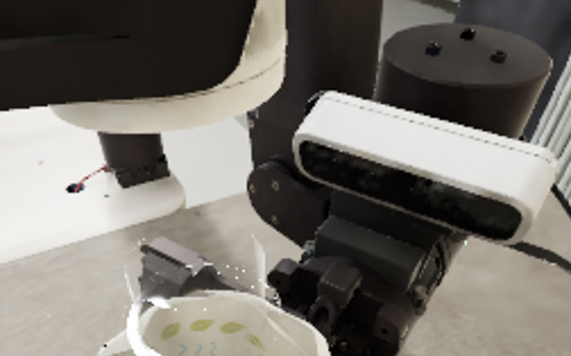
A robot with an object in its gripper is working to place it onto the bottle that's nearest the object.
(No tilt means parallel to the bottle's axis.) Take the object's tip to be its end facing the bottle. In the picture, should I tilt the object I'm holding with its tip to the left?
Yes
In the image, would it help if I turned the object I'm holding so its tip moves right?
No
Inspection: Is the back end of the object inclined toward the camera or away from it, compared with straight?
The back end is inclined 2.8° away from the camera.
